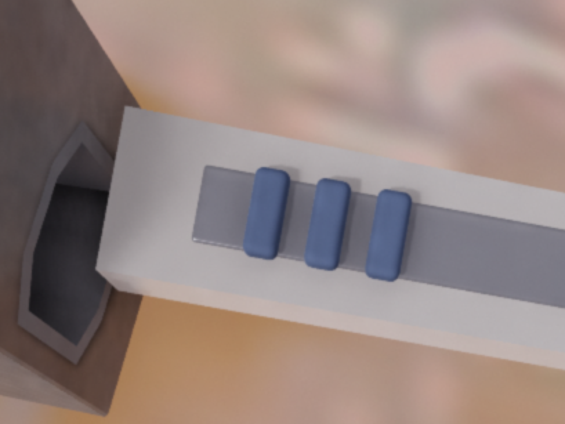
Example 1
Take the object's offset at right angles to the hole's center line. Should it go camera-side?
Yes.

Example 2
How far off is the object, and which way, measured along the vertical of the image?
6 mm toward the top

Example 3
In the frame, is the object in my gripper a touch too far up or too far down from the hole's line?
up

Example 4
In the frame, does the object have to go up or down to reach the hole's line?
It has to go down in the frame.

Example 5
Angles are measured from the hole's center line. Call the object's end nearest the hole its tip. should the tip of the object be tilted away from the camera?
yes
